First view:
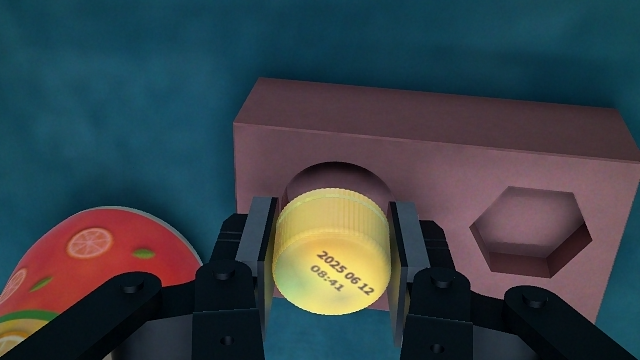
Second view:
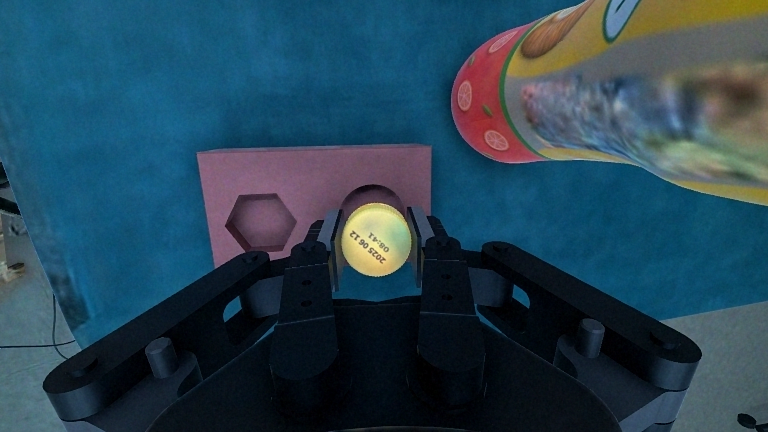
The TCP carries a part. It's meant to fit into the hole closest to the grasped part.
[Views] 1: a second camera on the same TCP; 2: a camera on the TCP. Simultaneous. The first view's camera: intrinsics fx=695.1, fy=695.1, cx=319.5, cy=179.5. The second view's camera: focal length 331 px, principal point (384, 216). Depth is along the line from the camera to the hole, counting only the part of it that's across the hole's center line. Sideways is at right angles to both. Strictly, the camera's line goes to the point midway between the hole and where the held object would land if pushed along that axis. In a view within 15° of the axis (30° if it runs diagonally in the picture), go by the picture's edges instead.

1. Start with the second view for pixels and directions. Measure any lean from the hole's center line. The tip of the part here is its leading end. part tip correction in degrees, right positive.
-4

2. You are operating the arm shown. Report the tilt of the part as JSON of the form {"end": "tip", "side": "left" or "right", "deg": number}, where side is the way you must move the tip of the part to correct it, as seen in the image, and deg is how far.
{"end": "tip", "side": "left", "deg": 4}

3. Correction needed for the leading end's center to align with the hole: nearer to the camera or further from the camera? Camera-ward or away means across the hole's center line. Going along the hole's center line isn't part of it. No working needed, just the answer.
nearer

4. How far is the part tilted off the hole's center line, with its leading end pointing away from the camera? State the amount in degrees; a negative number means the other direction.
8

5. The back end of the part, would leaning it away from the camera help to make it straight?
Yes

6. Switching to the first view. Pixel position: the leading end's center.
(332, 232)

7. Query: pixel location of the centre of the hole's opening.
(338, 213)

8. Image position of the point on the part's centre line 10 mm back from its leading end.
(331, 258)

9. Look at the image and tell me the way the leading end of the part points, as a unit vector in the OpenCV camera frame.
[0.03, -0.59, 0.80]

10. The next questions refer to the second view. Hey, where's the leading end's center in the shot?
(376, 235)

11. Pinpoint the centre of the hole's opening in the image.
(372, 217)

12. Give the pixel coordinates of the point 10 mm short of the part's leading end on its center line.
(376, 239)

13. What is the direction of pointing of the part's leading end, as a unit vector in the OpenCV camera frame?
[-0.03, -0.16, 0.99]

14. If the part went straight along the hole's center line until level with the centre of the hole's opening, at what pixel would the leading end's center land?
(372, 225)

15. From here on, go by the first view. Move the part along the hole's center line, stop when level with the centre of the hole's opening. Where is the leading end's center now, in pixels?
(339, 200)
